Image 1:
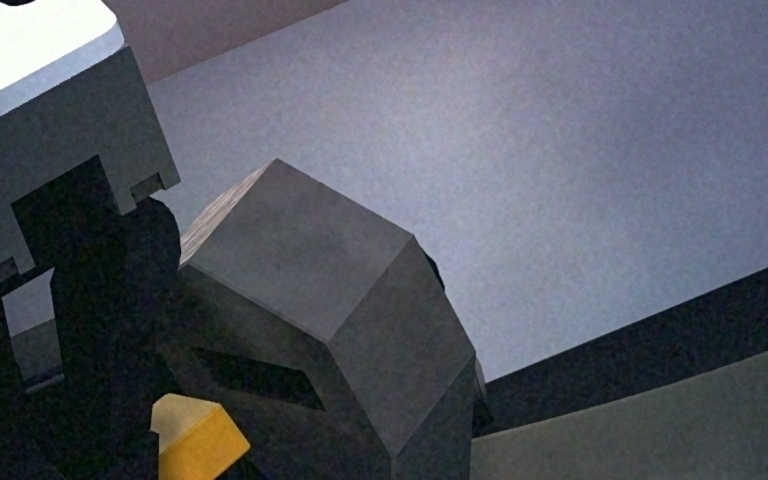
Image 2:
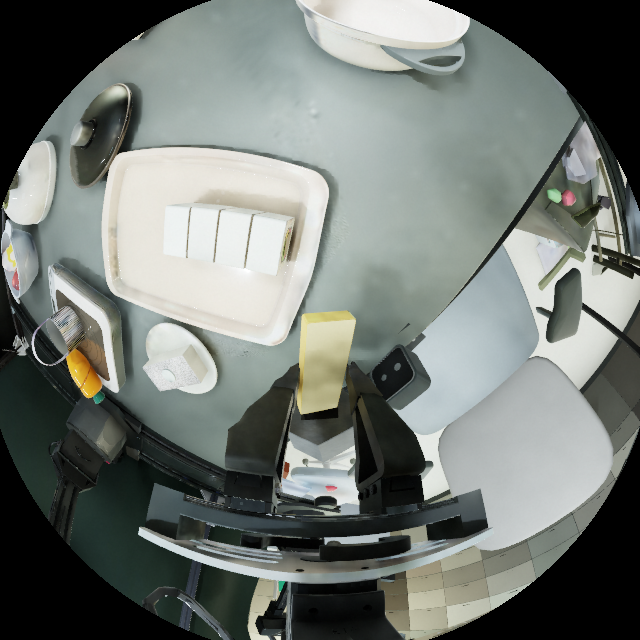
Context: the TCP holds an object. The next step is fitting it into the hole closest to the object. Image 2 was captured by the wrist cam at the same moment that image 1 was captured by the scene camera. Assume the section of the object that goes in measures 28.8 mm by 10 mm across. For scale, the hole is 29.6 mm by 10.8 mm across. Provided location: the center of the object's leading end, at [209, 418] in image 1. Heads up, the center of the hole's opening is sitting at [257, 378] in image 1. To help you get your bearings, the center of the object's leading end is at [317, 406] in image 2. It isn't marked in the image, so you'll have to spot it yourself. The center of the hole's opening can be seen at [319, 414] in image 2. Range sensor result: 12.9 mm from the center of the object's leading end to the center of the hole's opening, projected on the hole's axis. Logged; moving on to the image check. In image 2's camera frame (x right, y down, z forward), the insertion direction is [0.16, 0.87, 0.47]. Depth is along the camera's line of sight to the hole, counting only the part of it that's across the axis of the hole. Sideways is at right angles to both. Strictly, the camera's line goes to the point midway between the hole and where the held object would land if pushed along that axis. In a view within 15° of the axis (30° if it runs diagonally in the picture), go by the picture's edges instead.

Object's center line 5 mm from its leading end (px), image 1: [189, 435]
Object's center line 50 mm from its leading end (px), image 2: [324, 355]
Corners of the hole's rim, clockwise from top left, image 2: [302, 410], [338, 407], [338, 417], [300, 420]
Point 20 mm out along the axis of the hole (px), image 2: [315, 397]
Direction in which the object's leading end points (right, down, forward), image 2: [-0.09, 0.86, 0.50]
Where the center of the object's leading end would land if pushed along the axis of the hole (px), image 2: [319, 416]
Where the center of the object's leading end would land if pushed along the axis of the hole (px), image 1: [250, 368]

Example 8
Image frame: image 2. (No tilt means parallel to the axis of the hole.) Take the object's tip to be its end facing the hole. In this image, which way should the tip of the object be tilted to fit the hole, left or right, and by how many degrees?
Right, 13.7 degrees

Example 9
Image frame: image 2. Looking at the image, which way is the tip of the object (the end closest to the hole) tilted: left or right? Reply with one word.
left

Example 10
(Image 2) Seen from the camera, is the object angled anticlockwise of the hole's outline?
Yes

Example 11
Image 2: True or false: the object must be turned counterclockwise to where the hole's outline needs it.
False

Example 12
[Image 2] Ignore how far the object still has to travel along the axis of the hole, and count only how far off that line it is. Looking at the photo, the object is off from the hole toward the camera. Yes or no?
Yes

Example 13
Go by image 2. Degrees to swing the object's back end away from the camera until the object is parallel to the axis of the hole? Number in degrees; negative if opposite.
4.8

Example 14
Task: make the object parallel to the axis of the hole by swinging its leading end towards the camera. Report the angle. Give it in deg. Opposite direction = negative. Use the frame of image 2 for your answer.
4.8
